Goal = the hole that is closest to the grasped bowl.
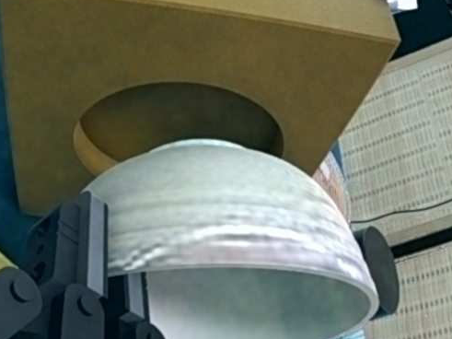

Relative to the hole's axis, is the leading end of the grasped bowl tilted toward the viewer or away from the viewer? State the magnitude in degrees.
Toward, 1 degree
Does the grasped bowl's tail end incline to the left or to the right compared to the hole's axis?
Right
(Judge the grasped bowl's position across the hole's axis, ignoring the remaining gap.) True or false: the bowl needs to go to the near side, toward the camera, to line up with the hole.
False
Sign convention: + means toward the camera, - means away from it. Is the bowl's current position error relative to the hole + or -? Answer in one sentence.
The error is +.
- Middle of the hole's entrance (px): (178, 151)
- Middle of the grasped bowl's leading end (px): (198, 175)
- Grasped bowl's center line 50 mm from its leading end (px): (200, 299)
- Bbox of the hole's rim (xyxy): [73, 81, 283, 201]
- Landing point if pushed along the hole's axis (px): (198, 149)
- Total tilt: 2 degrees
